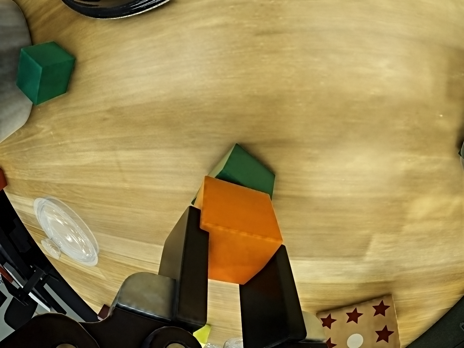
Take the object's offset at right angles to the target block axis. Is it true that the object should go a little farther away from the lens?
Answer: Yes
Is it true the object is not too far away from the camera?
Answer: Yes
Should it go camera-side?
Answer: No.
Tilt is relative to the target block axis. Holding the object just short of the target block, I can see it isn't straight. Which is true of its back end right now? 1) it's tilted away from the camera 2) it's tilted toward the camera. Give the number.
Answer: 2
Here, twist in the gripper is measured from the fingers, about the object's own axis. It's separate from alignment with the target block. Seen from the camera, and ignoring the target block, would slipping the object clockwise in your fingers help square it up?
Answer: Yes
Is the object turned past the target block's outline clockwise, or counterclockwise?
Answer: counterclockwise
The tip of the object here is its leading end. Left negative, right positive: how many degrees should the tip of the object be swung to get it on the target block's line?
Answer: 15.4°
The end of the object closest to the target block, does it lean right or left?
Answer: It leans left.
